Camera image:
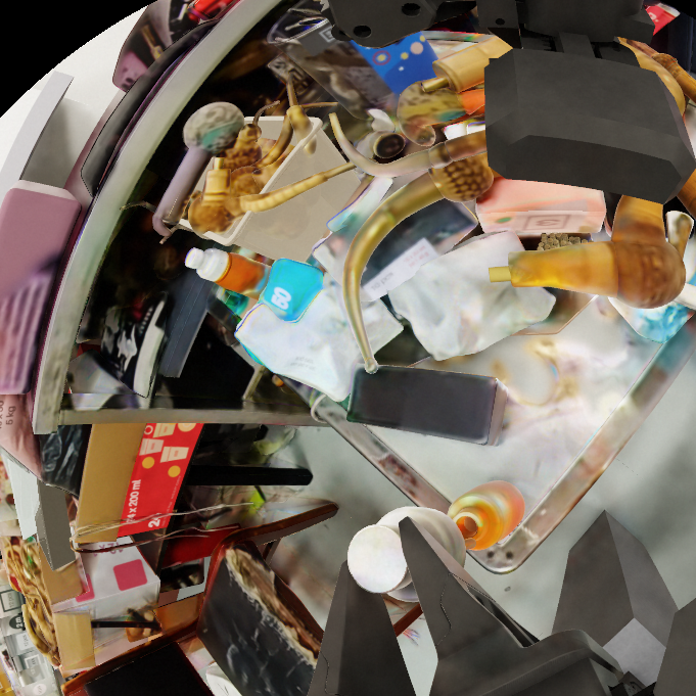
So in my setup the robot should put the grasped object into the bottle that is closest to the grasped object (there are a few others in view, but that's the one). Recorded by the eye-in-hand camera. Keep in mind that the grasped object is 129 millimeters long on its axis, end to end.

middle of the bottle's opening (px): (466, 527)
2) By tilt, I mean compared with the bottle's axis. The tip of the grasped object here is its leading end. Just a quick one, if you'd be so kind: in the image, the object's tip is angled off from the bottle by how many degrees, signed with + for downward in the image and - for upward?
+11.2°
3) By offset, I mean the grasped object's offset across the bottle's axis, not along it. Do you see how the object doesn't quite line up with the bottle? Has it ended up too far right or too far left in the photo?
It's ended up too far right.
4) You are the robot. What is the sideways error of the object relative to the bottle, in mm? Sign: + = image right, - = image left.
+5 mm
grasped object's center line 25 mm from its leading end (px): (460, 544)
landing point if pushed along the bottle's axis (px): (473, 541)
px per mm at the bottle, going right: 1.5
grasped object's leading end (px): (471, 543)
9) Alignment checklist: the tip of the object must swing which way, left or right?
right
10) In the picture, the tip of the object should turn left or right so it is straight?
right
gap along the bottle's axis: 4 mm
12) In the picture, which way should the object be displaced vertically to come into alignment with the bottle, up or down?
Up
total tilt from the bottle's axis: 11.3 deg
